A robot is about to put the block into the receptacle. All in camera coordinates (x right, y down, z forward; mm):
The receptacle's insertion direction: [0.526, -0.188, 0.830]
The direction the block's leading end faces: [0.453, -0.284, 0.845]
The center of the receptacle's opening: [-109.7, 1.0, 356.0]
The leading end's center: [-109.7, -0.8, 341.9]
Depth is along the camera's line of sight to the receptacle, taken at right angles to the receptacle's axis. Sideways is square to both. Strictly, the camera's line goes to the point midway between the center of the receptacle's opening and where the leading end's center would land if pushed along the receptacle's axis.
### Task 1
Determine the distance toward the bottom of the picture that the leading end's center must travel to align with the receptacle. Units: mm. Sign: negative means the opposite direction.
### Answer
2.7

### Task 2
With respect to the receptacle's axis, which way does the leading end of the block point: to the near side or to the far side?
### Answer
far side

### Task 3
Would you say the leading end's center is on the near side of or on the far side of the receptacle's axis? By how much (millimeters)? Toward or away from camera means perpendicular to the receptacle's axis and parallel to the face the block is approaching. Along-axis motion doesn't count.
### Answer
8.1 mm to the near side

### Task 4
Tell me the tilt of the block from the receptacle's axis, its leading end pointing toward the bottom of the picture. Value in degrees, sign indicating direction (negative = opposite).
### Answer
-6
